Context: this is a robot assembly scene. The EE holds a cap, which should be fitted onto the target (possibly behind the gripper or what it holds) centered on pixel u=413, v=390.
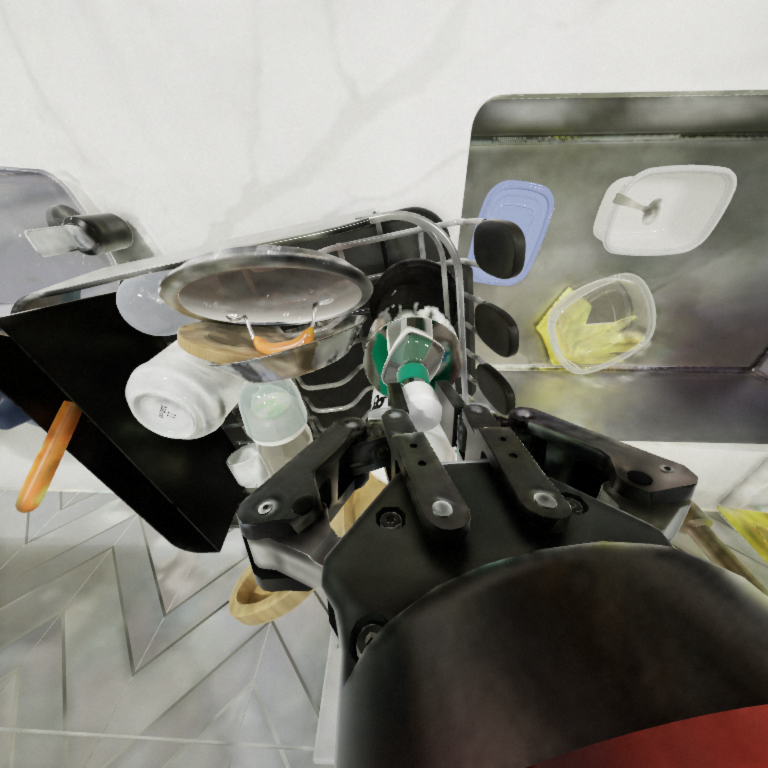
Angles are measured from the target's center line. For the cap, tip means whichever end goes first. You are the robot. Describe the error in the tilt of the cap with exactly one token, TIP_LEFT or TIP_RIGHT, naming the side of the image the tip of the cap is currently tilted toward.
TIP_LEFT
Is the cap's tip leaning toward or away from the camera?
It's leaning away from the camera.
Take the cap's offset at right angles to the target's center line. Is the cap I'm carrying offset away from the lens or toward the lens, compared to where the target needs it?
It's offset away from the lens.
